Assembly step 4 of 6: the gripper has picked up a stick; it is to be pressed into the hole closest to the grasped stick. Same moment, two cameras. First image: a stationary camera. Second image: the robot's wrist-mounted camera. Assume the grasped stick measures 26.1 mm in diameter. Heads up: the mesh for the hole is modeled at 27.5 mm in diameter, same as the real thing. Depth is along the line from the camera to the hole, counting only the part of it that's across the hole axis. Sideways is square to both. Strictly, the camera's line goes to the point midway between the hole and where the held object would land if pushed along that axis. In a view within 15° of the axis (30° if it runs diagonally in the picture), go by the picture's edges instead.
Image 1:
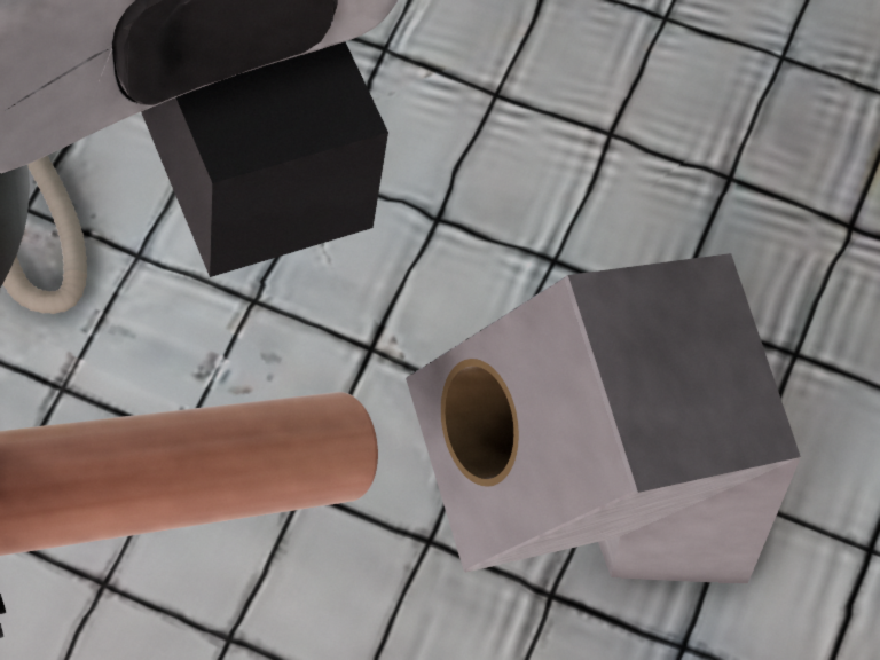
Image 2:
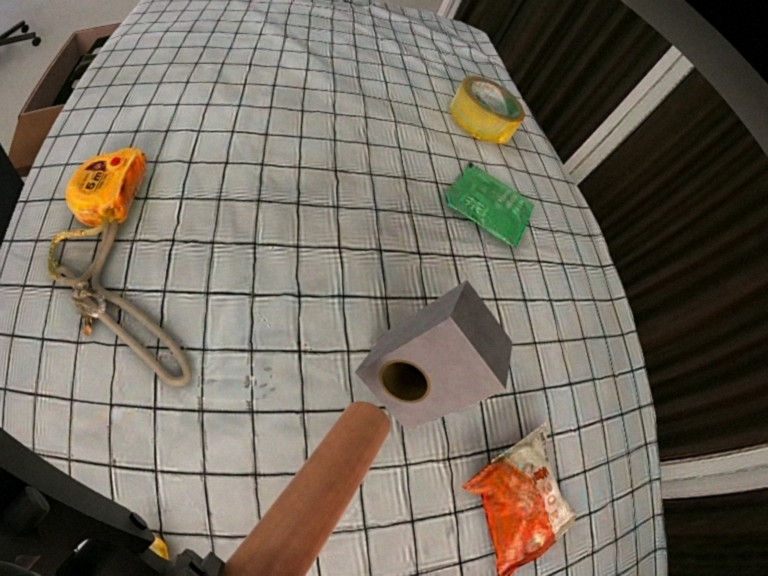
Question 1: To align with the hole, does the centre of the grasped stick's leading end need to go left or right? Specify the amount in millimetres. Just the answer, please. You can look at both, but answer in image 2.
6.6 mm right

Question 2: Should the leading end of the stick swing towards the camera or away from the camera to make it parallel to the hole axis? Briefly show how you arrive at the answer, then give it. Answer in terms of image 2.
Leading end at (368, 419)
50 mm back along its center line: (323, 487)
If it were straight, that would be at (322, 490)
The difference has a component of 2.6 px towards the camera
At about 1.03 px/mm, that's 2.6 / 1.03 = 2.5 mm
Its tail end leans asin(2.5 / 50) = 3° that way, so its leading end points away from the camera
Answer: towards

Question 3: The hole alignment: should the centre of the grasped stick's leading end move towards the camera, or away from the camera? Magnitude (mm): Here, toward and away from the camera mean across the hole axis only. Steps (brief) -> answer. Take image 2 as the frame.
Image 2: leading end at (368, 419), hole at (404, 382)
Image 1: leading end at (348, 446), hole at (478, 422)
Let g be the gap along the axis, d the offset away from image 2's camera, and s the offset to the right in image 2
s ≈ -6.6 mm
In image 2 it looks 26.8 mm out along the axis: 0.66 g + 0.75 d + 0.02 s = 26.8
In image 1 it looks 0.0 mm across the axis (down is positive): 0.61 d + 0.79 s = 0.0
Solving: g = 31.1 mm, d = 8.5 mm
Answer: 8.5 mm towards

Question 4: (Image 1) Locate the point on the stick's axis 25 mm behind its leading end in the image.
(259, 458)

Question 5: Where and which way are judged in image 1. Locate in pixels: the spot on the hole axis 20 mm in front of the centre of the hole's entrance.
(411, 434)

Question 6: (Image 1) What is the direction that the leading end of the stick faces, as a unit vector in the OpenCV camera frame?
[0.79, -0.08, 0.60]

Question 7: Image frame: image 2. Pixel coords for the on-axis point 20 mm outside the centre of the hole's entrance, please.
(392, 403)

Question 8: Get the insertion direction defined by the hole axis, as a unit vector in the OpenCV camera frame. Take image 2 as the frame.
[0.36, -0.38, 0.85]

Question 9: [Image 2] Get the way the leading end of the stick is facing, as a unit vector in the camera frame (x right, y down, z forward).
[0.35, -0.33, 0.87]

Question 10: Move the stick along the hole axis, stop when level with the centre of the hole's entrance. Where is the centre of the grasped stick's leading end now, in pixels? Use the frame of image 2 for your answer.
(388, 385)

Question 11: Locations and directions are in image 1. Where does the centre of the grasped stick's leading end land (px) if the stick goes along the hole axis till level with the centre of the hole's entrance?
(453, 427)

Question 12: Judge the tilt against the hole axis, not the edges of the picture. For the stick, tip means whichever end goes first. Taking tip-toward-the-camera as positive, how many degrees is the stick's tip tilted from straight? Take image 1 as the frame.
-2 degrees

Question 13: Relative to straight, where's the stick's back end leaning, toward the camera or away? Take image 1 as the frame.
It's leaning toward the camera.
